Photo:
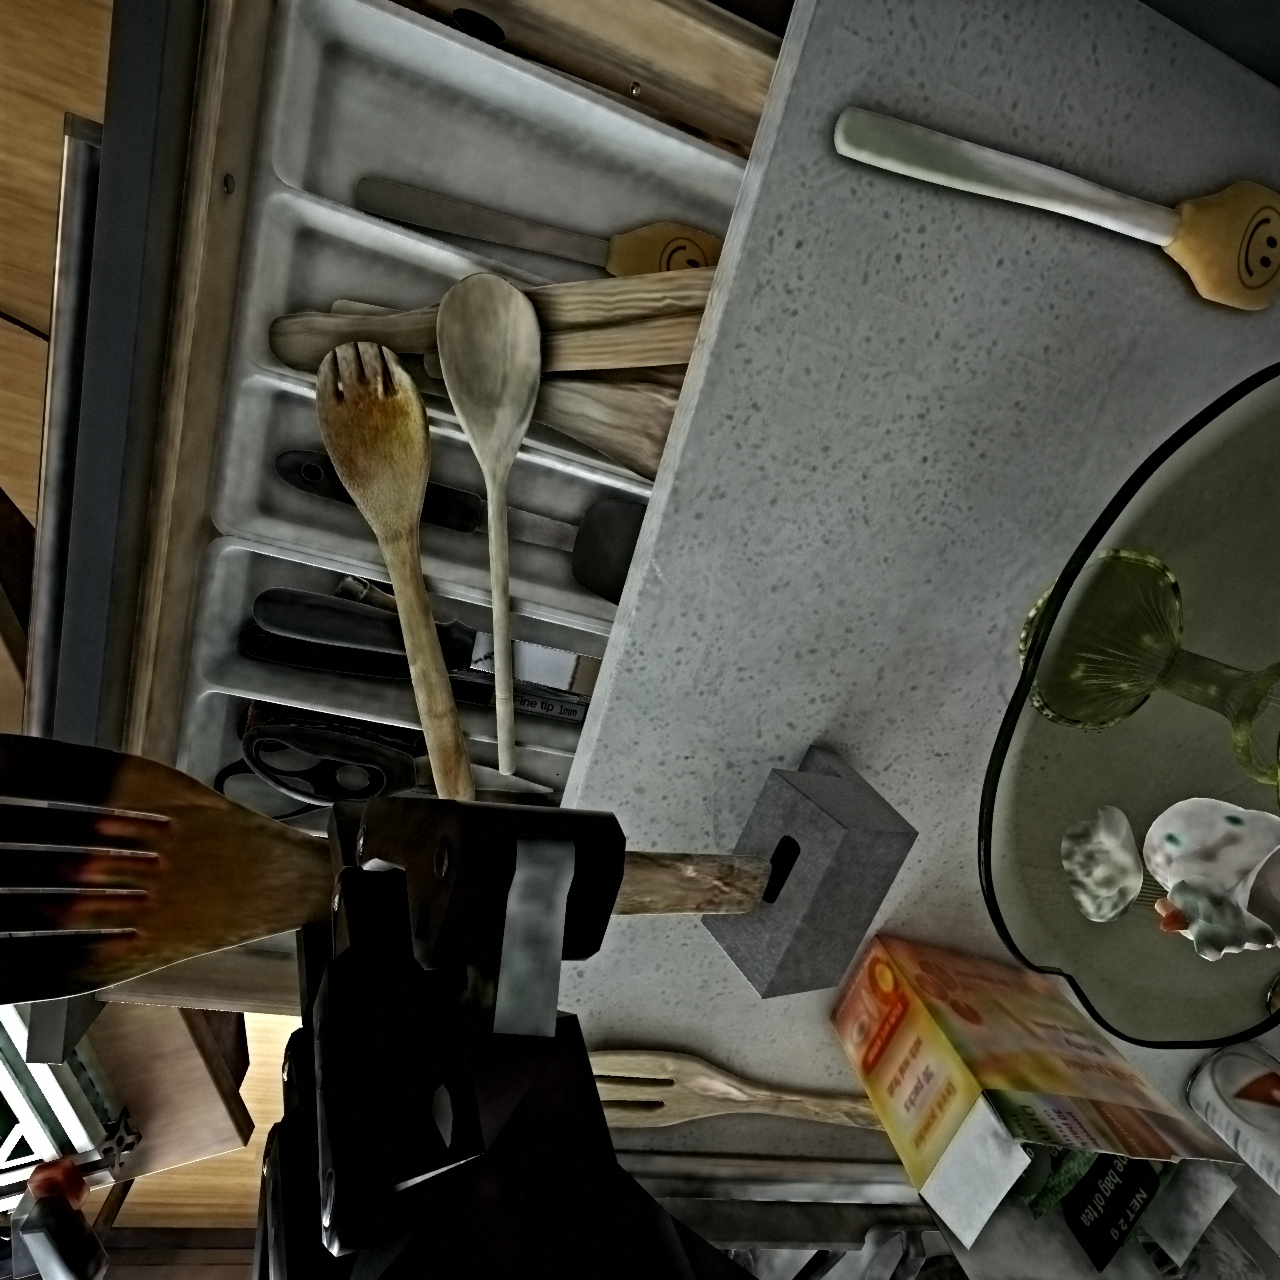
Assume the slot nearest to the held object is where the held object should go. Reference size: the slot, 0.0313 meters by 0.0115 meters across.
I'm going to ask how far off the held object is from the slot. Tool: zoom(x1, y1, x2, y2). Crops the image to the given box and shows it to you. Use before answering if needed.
zoom(600, 770, 850, 1020)
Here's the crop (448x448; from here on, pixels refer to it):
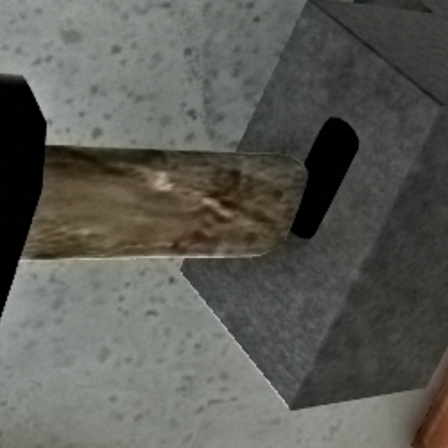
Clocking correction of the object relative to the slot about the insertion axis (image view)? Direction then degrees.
CW 7 deg
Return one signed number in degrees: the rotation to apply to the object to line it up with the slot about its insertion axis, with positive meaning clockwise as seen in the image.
7
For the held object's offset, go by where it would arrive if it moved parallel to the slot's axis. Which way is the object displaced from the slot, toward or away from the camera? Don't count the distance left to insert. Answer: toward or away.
away
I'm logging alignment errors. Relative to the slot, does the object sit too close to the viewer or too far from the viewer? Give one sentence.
It sits too far from the viewer.
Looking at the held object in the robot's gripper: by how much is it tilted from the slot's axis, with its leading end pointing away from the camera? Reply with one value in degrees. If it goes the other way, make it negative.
0
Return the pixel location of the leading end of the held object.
[294, 204]
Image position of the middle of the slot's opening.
[319, 178]
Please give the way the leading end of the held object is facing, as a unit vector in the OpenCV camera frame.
[0.78, 0.22, 0.58]
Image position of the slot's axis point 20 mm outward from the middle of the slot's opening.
[261, 178]
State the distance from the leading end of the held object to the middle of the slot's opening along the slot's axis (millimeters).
2.2 mm
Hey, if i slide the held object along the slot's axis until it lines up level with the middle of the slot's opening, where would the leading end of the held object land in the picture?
[301, 204]
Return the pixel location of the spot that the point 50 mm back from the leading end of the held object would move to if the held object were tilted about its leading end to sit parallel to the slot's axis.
[138, 207]
